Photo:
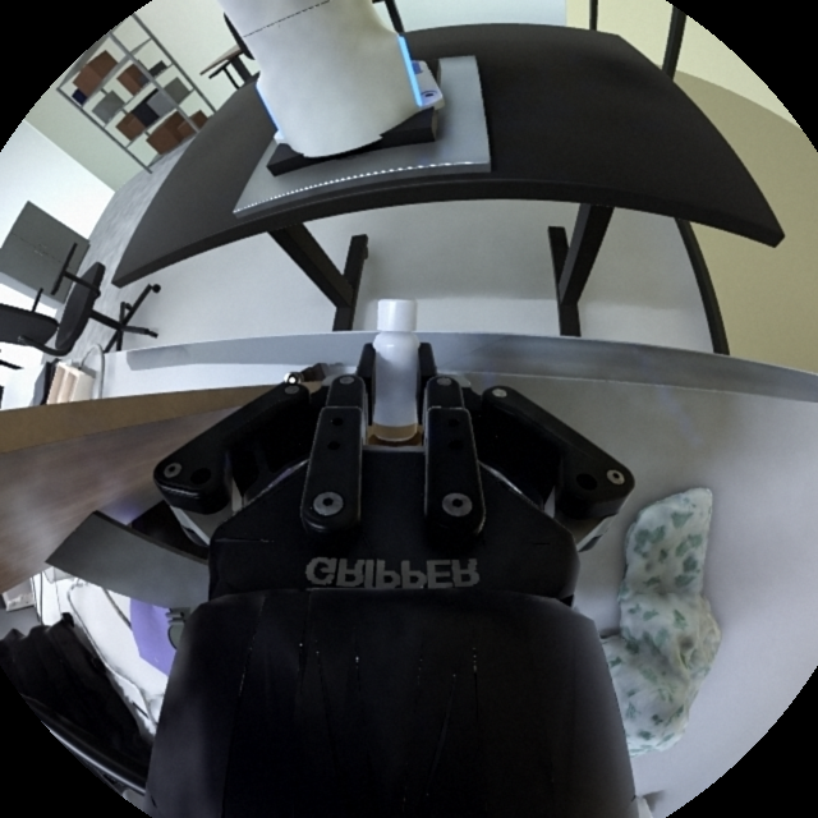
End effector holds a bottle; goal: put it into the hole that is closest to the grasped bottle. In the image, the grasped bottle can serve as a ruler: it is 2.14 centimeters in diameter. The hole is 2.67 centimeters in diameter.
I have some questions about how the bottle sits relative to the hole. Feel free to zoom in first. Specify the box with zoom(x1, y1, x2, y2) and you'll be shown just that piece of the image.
zoom(320, 250, 550, 480)
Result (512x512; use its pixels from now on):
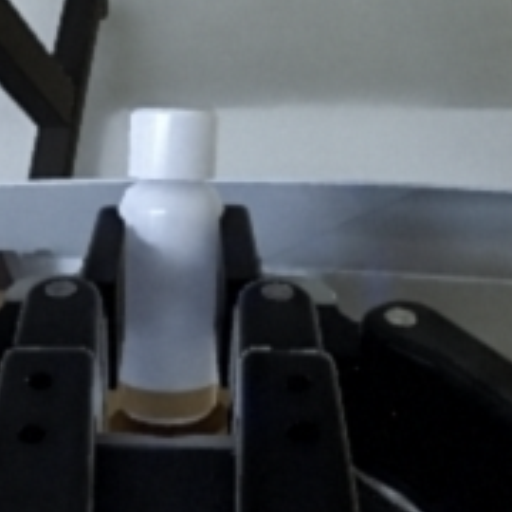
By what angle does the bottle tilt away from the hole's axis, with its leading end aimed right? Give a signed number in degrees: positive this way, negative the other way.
-7
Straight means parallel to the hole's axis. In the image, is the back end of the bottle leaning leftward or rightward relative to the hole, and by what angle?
Rightward, 7°
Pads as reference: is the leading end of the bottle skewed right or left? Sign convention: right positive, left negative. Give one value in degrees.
0
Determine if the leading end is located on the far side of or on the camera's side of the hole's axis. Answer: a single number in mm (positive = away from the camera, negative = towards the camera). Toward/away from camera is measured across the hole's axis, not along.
0.7
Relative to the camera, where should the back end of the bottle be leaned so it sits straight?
Toward the camera
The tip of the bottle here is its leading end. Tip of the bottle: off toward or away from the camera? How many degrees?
Toward, 4°
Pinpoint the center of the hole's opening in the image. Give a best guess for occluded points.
(168, 419)
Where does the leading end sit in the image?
(166, 408)
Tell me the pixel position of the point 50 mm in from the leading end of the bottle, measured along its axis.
(173, 174)
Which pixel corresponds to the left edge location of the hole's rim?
(107, 425)
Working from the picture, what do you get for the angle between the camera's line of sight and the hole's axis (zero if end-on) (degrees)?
64°
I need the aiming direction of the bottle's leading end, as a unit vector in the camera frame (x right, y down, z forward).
[-0.04, 0.96, 0.29]
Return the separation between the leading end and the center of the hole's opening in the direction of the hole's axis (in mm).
2.3 mm
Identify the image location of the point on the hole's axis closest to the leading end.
(167, 409)
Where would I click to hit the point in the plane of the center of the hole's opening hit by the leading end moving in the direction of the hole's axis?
(167, 417)
